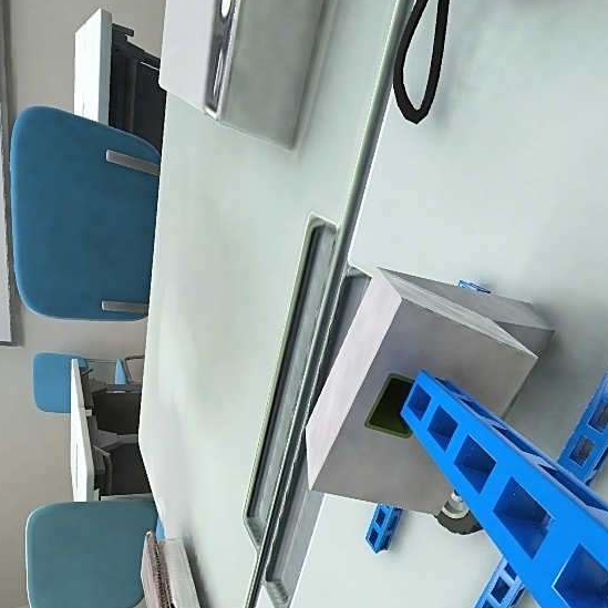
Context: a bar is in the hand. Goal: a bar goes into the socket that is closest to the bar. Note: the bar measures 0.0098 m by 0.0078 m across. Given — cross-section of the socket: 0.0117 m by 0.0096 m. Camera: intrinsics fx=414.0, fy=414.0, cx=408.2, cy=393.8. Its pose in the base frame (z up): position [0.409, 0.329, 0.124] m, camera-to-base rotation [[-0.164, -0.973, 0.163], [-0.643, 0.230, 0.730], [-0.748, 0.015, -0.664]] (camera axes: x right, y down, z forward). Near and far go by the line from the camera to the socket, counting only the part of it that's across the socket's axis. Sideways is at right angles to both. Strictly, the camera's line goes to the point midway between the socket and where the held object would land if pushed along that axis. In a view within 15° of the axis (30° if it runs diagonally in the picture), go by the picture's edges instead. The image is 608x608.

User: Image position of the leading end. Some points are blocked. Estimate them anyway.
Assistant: (426,397)

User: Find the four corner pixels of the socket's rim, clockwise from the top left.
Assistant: (391,376), (432,391), (407,435), (368,423)

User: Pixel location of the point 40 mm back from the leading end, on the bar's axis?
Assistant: (544,518)

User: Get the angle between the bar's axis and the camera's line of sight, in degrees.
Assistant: 27°

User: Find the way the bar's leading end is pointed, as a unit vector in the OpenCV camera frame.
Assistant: [-0.28, -0.32, 0.90]

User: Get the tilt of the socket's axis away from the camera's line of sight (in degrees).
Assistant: 34°

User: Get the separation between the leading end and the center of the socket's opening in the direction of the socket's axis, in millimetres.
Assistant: 5 mm

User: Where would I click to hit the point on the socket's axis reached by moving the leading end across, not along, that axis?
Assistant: (405,419)

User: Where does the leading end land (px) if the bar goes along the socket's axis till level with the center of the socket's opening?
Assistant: (420,386)

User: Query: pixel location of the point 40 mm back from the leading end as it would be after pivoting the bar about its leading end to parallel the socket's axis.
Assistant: (523,567)

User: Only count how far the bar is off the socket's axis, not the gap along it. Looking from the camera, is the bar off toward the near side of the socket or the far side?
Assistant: Near side

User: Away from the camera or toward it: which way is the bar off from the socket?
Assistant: toward

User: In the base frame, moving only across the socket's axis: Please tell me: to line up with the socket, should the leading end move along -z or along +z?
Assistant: +z

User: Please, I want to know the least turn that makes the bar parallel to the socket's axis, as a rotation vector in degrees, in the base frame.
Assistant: [-2, -3, -9]

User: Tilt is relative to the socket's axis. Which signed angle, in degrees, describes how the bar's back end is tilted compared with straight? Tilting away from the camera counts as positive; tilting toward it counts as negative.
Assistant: -8°

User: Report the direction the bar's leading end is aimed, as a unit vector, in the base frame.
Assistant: [0.50, 0.77, -0.39]

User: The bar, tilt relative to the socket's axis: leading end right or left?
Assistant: Left

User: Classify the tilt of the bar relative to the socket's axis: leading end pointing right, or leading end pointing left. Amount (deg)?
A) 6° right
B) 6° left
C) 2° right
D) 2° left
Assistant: B

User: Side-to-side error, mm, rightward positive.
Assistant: 6 mm

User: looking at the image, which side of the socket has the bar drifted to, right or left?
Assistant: right

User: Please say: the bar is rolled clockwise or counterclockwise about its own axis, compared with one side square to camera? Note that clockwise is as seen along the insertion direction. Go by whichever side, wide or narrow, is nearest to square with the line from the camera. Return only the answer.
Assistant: Counterclockwise

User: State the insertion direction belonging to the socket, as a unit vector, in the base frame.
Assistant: [0.64, 0.66, -0.39]
